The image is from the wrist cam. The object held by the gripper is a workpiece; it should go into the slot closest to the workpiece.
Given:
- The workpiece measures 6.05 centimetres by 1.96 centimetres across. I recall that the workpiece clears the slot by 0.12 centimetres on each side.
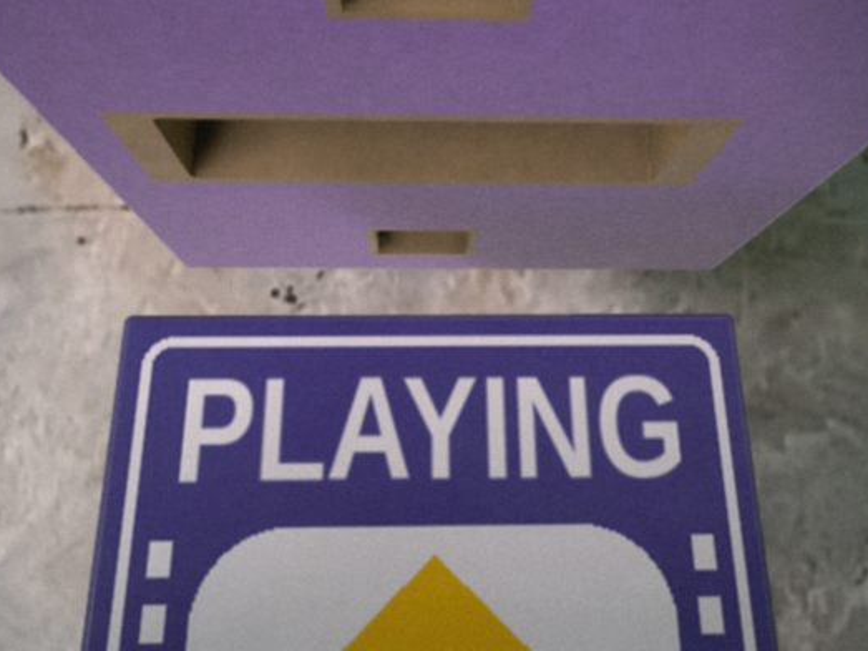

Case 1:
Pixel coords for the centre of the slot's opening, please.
[424, 152]

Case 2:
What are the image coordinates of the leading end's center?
[431, 339]

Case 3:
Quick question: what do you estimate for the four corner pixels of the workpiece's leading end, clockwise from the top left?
[123, 312], [734, 310], [687, 361], [168, 364]

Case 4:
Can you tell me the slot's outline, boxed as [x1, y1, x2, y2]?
[150, 118, 694, 181]

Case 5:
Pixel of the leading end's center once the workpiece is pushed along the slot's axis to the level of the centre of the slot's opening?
[432, 121]

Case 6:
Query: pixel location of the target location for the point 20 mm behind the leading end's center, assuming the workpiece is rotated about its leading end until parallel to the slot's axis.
[430, 537]

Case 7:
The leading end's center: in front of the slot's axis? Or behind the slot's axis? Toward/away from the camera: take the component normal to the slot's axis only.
in front

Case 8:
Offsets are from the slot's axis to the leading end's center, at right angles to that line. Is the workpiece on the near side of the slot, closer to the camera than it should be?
Yes

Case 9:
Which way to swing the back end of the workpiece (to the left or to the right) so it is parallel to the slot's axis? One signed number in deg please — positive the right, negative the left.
0

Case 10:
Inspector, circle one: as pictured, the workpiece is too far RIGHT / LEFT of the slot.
Right

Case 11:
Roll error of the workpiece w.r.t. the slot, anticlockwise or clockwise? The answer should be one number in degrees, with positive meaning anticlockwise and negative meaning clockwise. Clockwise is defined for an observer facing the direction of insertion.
0

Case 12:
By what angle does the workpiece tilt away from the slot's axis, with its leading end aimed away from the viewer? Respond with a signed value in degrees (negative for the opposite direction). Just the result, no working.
7

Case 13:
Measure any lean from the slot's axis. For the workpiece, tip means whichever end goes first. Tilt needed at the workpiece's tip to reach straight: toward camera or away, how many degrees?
Toward, 7°
